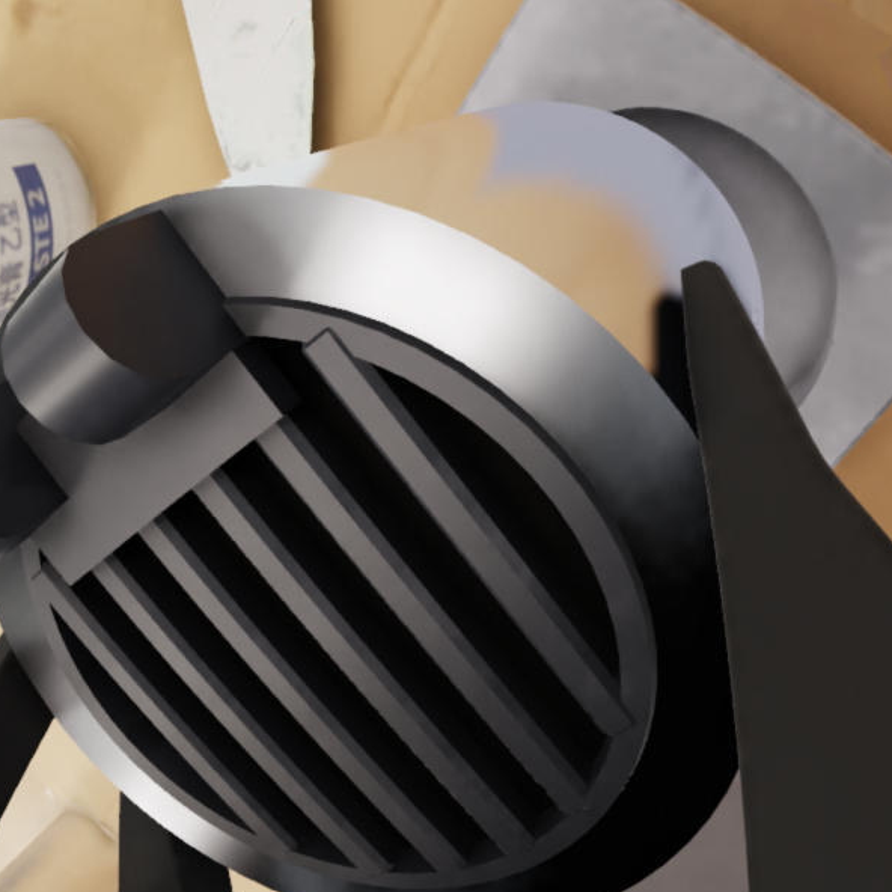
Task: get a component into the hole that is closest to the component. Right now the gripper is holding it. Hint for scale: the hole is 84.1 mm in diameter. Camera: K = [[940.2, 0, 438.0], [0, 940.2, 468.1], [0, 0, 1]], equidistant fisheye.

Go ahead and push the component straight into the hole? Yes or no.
No. Swing the component's tail end 5° left, pivoting on its leading end. Shift the component 13.8 mm right and 1.8 mm down in the image. Then push it straight in.
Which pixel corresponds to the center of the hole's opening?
(649, 295)
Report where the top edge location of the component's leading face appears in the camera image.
(551, 101)
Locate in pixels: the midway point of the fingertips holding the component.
(371, 429)
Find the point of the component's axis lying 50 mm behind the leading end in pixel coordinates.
(474, 412)
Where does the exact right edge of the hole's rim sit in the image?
(835, 321)
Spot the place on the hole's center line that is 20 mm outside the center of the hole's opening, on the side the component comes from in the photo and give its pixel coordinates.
(631, 317)
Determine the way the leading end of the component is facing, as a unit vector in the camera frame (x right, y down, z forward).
[0.31, -0.42, 0.85]
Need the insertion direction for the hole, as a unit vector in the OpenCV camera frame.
[0.39, -0.39, 0.84]
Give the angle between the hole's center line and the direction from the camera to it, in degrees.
17°
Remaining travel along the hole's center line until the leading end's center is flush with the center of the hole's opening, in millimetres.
35.1 mm
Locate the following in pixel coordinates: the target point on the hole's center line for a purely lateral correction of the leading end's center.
(614, 336)
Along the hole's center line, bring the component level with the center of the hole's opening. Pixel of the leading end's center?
(590, 280)
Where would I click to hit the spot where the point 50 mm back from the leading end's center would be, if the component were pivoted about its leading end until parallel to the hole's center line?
(446, 403)
